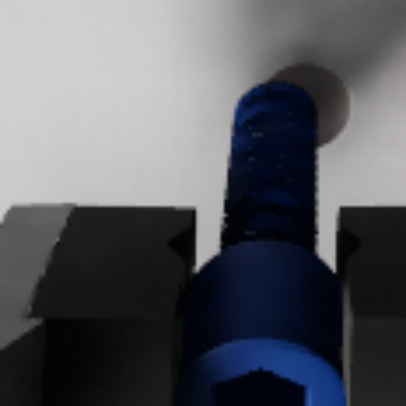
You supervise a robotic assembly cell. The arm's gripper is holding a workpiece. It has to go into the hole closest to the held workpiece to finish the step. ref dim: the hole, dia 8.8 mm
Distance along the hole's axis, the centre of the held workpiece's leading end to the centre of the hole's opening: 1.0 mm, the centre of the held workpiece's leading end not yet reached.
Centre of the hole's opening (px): (304, 107)
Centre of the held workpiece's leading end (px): (275, 111)
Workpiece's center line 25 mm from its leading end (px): (262, 363)
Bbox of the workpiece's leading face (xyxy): [234, 76, 317, 146]
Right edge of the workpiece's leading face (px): (317, 112)
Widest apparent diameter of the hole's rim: 90 px
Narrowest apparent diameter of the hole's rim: 83 px
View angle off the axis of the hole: 34°
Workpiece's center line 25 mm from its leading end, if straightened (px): (261, 325)
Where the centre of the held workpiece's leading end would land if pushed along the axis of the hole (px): (276, 105)
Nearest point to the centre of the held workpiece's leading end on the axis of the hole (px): (304, 113)
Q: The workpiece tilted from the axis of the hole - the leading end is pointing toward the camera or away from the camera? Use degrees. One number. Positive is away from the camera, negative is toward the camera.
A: -7
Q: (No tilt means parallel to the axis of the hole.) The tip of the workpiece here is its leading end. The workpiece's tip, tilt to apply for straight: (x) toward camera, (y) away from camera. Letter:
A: y
